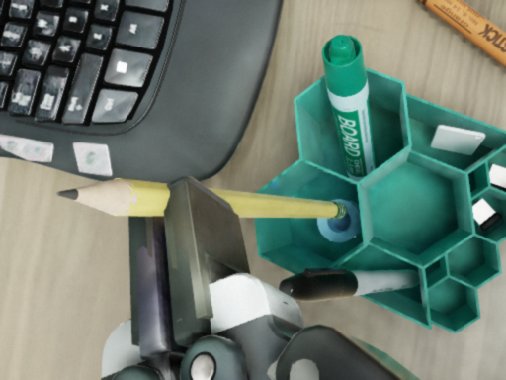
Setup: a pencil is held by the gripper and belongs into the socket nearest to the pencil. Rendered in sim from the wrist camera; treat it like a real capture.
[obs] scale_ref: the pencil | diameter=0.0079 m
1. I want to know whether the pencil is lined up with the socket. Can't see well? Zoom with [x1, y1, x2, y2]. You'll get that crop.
[310, 170, 410, 270]
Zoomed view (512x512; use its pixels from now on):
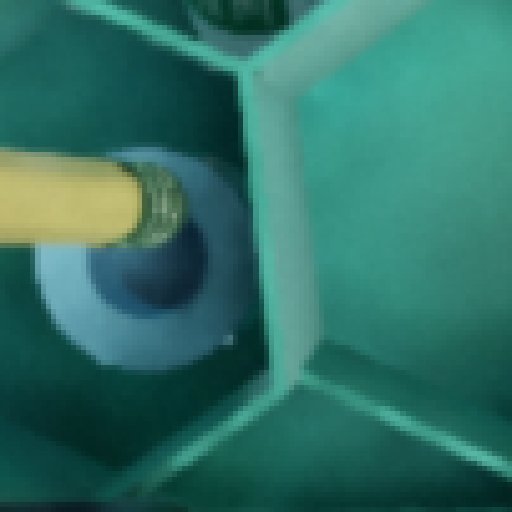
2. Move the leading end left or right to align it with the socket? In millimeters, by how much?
left, 5 mm
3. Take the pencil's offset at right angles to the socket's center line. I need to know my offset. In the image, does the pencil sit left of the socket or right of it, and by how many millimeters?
Right of it, 5 mm
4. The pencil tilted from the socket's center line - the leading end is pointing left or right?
right
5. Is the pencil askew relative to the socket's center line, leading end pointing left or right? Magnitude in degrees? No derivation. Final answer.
right, 9.7°
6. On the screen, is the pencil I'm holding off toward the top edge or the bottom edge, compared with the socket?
top
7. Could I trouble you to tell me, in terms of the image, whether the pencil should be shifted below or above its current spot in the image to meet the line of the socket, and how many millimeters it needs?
Below, 6 mm
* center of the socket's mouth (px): (146, 259)
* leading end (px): (147, 205)
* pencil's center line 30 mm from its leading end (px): (48, 199)
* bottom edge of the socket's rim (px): (147, 319)
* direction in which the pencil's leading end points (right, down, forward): [0.41, 0.05, 0.91]
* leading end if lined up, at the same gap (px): (91, 272)
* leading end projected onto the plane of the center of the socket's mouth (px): (193, 202)
